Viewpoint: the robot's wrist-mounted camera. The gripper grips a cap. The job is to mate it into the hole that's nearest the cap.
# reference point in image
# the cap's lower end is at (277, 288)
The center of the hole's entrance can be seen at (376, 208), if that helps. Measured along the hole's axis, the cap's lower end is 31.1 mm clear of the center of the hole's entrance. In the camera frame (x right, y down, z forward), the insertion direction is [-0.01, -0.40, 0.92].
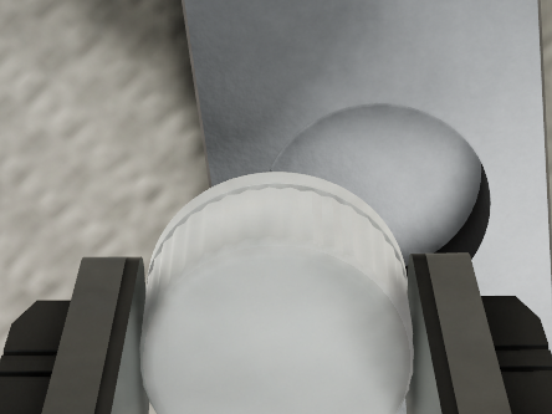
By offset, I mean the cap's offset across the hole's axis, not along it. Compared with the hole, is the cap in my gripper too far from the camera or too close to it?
It's too close to the camera.
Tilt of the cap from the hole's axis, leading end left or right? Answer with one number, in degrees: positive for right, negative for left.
0
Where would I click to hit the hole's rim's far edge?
(381, 307)
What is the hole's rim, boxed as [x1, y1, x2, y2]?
[262, 104, 490, 306]
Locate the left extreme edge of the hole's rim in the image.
(262, 216)
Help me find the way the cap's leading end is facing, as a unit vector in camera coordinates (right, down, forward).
[-0.01, -0.38, 0.92]
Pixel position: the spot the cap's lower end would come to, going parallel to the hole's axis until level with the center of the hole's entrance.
(277, 178)
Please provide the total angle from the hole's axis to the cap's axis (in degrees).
1
